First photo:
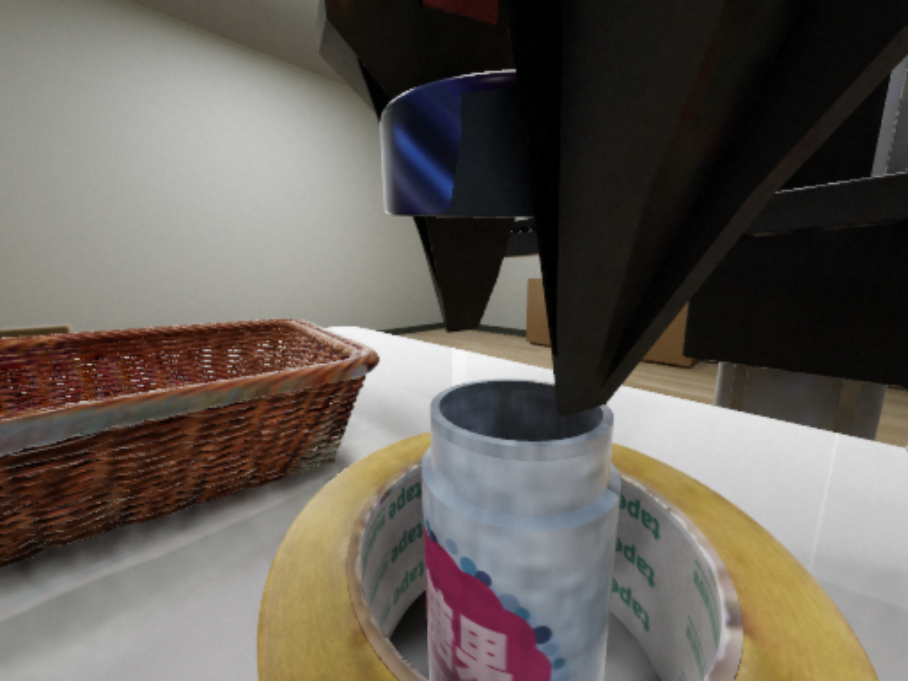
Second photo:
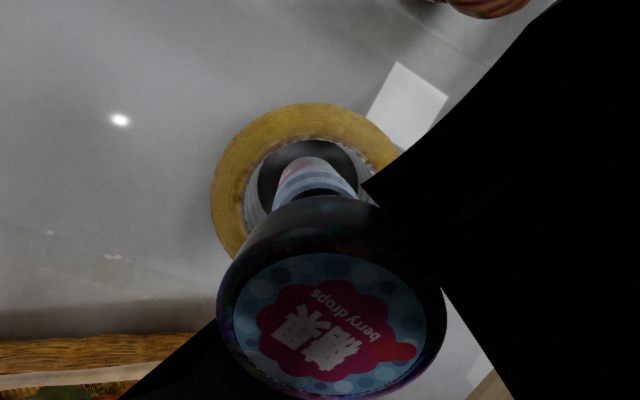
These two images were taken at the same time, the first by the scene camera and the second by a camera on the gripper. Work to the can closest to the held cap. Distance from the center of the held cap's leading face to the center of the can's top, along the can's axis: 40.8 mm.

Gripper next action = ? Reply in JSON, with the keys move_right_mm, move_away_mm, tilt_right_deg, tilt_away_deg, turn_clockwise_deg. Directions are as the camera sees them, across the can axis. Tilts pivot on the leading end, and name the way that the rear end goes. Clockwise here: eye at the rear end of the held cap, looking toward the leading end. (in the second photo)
{"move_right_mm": 0.6, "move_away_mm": 2.9, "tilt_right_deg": 10, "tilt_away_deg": -2, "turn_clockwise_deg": 0}
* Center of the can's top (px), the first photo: (517, 403)
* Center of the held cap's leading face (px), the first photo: (507, 215)
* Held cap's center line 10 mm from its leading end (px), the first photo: (510, 160)
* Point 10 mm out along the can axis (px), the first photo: (518, 361)
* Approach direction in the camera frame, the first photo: [0.01, 0.98, 0.18]
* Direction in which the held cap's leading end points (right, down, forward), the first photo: [0.00, 0.93, 0.36]
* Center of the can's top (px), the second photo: (319, 227)
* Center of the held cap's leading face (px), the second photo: (329, 278)
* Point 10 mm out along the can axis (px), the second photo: (322, 237)
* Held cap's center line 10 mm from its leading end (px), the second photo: (328, 307)
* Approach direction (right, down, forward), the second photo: [-0.10, -0.30, 0.95]
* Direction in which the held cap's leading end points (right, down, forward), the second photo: [0.07, -0.37, 0.93]
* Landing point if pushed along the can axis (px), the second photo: (316, 221)
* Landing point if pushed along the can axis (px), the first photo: (504, 404)

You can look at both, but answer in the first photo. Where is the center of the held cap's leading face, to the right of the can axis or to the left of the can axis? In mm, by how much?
3 mm left

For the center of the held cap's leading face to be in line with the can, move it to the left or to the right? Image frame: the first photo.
Right
